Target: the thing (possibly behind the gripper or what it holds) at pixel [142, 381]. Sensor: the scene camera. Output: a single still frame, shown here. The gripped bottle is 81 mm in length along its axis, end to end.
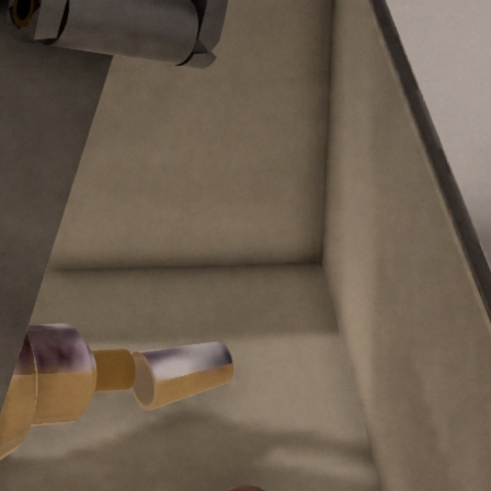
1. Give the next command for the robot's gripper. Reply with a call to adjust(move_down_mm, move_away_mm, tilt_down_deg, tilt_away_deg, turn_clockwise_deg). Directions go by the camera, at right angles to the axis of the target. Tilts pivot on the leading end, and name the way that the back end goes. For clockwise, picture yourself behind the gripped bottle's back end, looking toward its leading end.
adjust(2.7, -4.3, 8, 6, 0)
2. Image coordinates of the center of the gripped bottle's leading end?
(124, 369)
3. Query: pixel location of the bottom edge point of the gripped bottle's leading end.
(127, 390)
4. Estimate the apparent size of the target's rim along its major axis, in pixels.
49 px
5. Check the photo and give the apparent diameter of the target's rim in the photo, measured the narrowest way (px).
21 px
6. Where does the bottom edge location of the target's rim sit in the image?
(148, 405)
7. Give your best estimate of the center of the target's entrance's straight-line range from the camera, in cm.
43.9 cm
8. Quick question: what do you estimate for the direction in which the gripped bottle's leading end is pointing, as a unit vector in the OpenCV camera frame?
[0.86, -0.05, 0.51]
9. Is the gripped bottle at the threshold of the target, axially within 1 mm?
Yes
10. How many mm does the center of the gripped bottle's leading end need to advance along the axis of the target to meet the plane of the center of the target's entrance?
0.8 mm
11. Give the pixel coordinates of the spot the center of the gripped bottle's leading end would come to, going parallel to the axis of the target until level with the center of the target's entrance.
(128, 368)
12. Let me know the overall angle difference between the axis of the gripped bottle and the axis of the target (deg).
10°
